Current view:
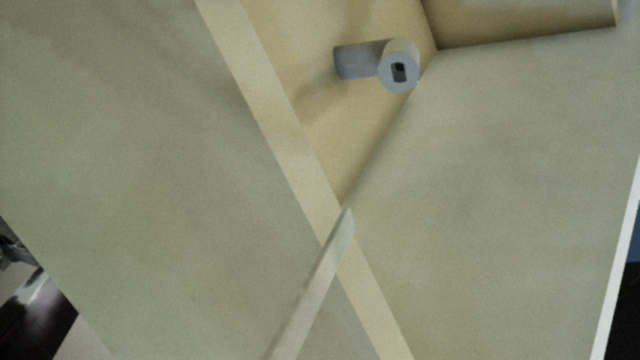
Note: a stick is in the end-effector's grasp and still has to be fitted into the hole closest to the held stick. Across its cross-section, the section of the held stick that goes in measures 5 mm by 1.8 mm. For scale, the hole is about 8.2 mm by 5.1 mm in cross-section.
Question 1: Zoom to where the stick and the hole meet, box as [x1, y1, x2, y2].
[260, 0, 580, 320]
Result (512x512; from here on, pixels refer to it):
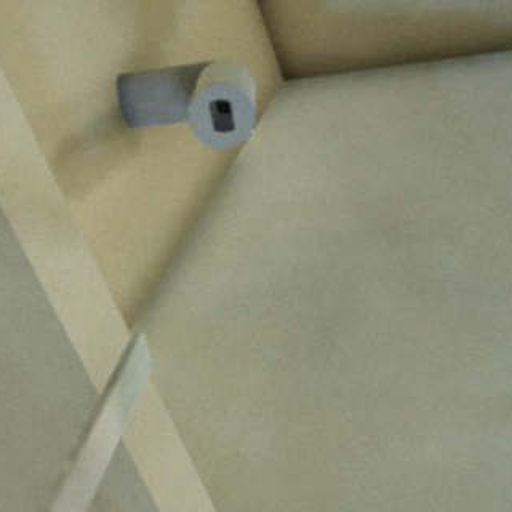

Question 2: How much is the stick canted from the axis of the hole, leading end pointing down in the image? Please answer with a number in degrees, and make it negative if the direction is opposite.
3

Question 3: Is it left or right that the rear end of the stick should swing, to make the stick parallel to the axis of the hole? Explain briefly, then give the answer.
Leading end at (142, 348)
30 mm back along its center line: (83, 452)
If it were straight, that would be at (113, 469)
The difference has a component of 30.5 px left
At about 10.81 px/mm, that's 30.5 / 10.81 = 2.8 mm
Its rear end leans asin(2.8 / 30) = 5° that way, so its leading end points right
Final answer: Right

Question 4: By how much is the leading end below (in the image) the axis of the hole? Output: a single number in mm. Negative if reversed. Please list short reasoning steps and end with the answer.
Leading end at (142, 348), hole at (221, 116)
Gap along the axis ≈ 163.6 mm
Pushed straight in, it lands at (203, 103)
Its miss has a component of 12.5 px up in the image
Scale that way ≈ 4.05 px/mm
Offset = 12.5 / 4.05 = 3.1 mm
Final answer: -3.1

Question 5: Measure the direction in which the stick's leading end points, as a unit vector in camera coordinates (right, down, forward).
[0.22, -0.27, 0.94]
